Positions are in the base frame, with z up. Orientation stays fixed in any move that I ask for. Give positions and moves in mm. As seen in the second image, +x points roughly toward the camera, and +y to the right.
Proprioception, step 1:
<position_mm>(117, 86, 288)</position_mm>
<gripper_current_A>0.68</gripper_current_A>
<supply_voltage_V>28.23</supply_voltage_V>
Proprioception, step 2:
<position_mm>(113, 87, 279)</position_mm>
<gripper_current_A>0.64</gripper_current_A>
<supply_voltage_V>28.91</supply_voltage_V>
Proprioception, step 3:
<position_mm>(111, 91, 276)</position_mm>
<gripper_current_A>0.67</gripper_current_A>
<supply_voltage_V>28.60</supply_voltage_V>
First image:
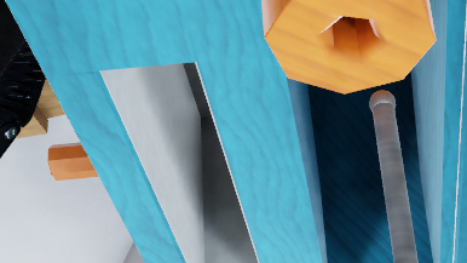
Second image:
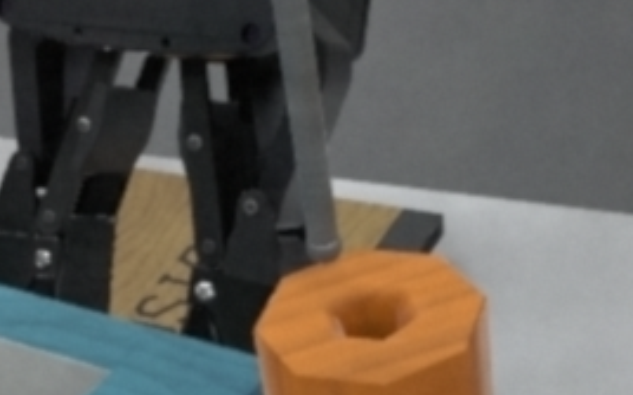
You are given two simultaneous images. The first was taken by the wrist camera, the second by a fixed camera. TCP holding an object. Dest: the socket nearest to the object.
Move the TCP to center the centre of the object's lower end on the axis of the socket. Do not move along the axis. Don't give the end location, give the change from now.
(-2, 3, 0)
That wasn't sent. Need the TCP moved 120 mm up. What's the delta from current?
(0, 0, 120)
